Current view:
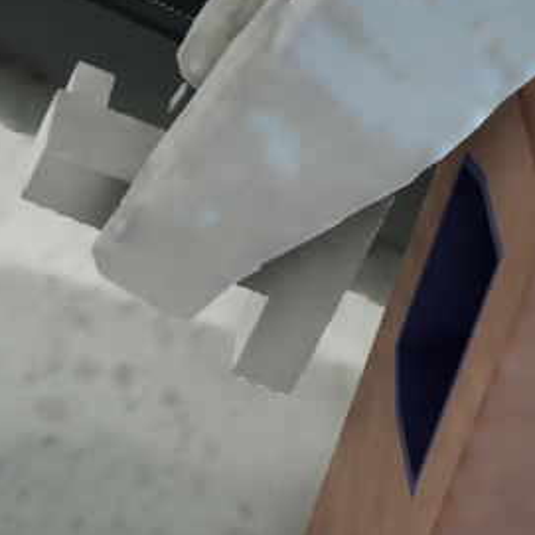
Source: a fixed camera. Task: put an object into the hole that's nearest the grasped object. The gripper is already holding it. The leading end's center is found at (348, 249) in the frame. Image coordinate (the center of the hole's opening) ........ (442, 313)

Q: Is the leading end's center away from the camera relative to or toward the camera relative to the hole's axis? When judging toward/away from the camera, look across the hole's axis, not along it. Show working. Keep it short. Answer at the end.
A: Leading end at (348, 249), hole at (442, 313)
Gap along the axis ≈ 7.1 mm
Pushed straight in, it lands at (422, 262)
Its miss has a component of 28.9 px away from the camera
Scale that way ≈ 2.94 px/mm
Offset = 28.9 / 2.94 = 9.8 mm
Answer: Away

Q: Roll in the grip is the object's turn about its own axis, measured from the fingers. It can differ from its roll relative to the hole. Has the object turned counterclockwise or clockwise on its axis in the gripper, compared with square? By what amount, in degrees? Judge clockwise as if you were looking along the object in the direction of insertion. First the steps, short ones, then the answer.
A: Across its leading end, its midline runs from (297, 348) to (401, 146)
Square in the fingers, that would run from (297, 346) to (401, 147)
So it's rolled about 1° counterclockwise
Answer: Counterclockwise, 1°

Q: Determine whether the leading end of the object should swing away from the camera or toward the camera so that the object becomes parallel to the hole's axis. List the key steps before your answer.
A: If it were straight, the object would be seen about 76° from end-on
It's seen about 81° from end-on
Its back end leans 81 - 76 = 5° away from the camera, so its leading end points toward the camera
Answer: Away

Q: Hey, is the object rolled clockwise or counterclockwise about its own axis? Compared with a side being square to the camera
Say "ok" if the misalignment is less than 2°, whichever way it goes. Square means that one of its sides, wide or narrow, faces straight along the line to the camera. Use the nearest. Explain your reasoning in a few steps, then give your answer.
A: Across its leading end, its midline runs from (297, 348) to (401, 146)
Square to the camera, that would run from (299, 371) to (397, 127)
So it's rolled about 30° clockwise
Answer: Clockwise

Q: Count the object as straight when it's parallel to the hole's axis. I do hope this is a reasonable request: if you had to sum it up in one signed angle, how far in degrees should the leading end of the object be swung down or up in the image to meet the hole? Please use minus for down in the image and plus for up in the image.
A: +12°

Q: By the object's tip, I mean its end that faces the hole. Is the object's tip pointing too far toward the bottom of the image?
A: Yes
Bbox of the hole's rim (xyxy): [398, 167, 495, 477]
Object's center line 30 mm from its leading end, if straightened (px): (28, 191)
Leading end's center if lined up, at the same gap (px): (367, 300)
